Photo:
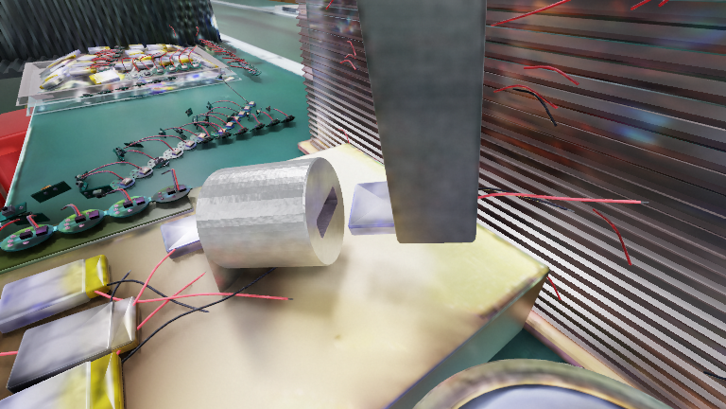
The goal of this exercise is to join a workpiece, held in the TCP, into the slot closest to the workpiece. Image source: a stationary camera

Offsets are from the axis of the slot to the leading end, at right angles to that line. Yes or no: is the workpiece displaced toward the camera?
No
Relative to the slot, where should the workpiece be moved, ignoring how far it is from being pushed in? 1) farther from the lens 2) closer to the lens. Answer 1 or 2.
2
